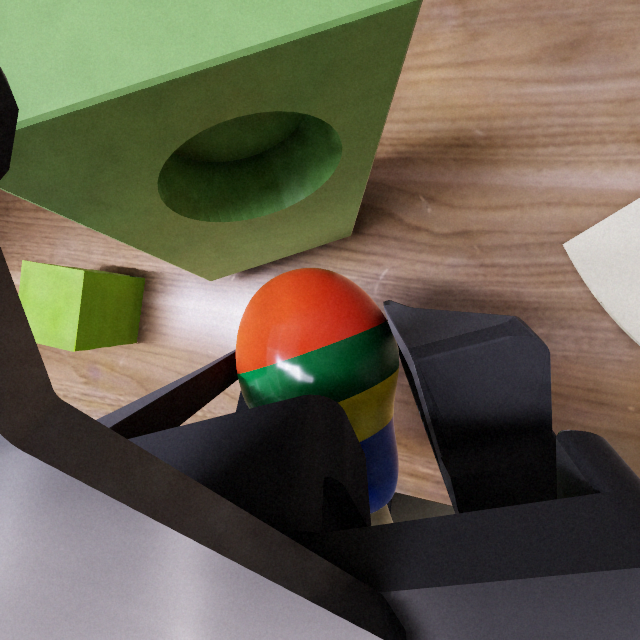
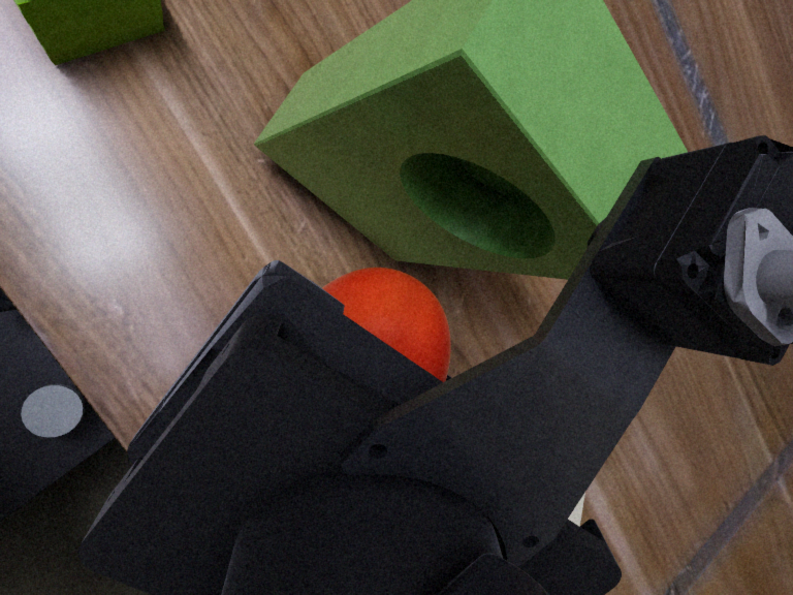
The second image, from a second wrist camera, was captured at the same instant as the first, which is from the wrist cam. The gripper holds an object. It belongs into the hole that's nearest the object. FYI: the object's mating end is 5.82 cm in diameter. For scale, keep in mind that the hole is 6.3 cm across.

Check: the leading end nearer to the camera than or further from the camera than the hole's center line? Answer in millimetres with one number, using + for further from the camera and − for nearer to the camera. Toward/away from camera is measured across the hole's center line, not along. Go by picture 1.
+13.0
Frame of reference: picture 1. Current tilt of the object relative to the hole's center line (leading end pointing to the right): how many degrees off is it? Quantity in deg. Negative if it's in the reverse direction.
-0.9
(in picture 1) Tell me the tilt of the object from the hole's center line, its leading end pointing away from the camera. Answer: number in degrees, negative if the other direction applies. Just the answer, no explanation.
-0.7
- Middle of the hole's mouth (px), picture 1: (255, 180)
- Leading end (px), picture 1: (288, 273)
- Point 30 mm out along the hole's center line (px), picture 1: (282, 262)
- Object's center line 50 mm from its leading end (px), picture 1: (330, 396)
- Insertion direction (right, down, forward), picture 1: [-0.31, -0.95, 0.03]
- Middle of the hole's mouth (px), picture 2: (473, 210)
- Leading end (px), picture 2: (412, 279)
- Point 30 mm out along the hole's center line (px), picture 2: (434, 278)
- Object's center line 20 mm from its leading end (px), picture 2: (386, 324)
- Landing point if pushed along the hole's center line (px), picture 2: (451, 211)
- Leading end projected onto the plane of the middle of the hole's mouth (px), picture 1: (263, 196)
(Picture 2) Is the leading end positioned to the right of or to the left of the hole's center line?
Left
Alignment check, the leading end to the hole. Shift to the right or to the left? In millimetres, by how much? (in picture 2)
Right, 7.1 mm
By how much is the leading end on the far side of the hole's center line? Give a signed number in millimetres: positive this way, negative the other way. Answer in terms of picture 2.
+10.9
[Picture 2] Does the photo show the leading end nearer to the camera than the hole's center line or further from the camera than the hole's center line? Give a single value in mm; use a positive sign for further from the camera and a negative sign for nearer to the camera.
+10.9
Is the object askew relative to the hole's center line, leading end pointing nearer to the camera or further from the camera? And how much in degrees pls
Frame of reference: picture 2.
Nearer, 1.1°
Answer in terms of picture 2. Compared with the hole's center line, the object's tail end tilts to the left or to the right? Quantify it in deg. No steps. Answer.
Right, 0.3°
